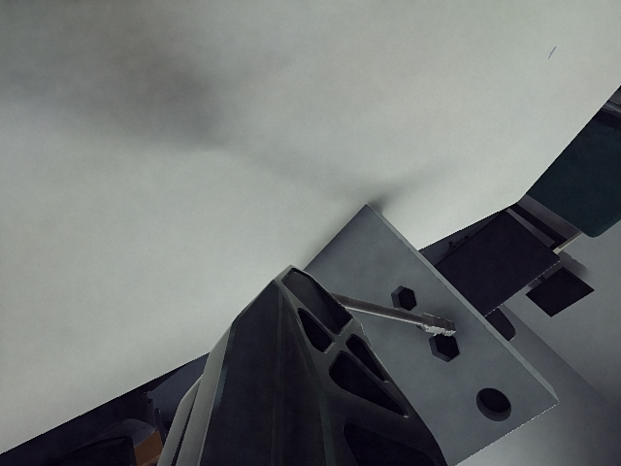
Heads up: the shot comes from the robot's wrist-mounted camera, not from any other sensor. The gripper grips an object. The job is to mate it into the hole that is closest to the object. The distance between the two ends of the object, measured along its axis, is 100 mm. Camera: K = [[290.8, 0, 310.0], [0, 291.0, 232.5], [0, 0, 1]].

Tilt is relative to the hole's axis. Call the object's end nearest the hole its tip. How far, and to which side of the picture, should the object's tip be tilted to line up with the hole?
10° to the left
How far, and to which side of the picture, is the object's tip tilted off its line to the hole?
10° to the right
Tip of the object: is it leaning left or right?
Right.
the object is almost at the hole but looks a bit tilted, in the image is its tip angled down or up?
its tip is angled down.
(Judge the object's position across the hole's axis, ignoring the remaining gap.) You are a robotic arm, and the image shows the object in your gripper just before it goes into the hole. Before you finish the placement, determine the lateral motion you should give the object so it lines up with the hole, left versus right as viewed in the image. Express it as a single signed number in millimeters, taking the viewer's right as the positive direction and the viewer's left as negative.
-3 mm
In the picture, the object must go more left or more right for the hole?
More left
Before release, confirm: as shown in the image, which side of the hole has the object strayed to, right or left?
Right
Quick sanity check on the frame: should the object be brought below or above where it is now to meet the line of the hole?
Below
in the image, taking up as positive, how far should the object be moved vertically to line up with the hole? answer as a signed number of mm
-8 mm
